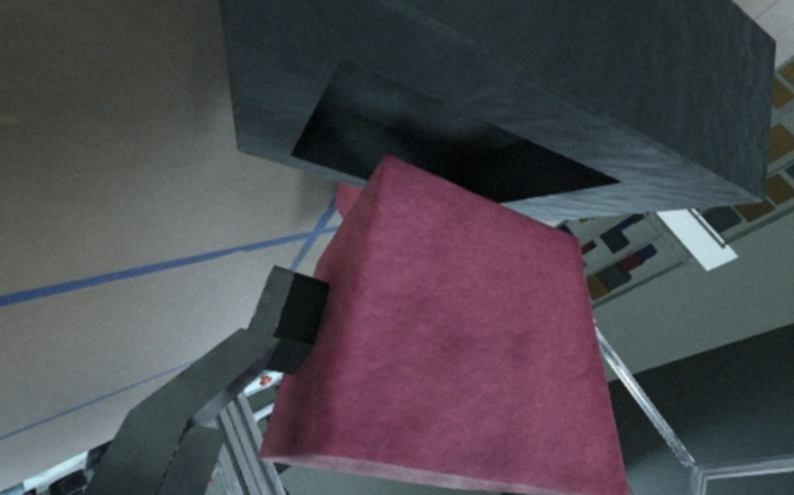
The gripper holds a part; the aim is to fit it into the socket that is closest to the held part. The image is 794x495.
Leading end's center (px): [433, 250]
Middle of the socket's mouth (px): [428, 166]
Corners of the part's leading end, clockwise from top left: [382, 148], [579, 236], [461, 307], [317, 260]
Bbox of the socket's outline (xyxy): [290, 53, 623, 210]
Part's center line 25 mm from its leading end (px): [426, 327]
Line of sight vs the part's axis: 56.7 degrees
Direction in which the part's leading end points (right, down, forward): [0.10, -0.80, 0.59]
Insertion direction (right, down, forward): [0.20, -0.97, 0.14]
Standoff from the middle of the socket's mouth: 18.6 mm
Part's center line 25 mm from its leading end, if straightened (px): [417, 331]
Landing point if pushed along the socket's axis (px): [444, 192]
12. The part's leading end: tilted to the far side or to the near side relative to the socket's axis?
Far side
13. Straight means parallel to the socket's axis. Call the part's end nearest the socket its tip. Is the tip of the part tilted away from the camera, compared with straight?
Yes
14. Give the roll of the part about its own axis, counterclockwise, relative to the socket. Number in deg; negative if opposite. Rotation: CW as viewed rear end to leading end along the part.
2.8
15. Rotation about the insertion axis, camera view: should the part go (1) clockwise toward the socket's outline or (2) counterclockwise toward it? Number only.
1
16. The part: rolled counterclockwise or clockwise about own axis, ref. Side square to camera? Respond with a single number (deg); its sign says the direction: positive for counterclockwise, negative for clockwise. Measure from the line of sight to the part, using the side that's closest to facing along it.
-26.5
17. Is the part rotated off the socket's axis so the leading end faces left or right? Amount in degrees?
4.5 degrees left
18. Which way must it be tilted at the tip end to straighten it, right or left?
right
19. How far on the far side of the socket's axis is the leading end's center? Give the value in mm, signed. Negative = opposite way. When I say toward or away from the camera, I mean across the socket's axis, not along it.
21.9
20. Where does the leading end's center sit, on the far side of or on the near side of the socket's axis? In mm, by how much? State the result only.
21.9 mm to the far side
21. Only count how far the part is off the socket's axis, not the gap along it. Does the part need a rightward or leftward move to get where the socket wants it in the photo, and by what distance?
Leftward, 6.0 mm
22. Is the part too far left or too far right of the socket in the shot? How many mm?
Right, 6.0 mm
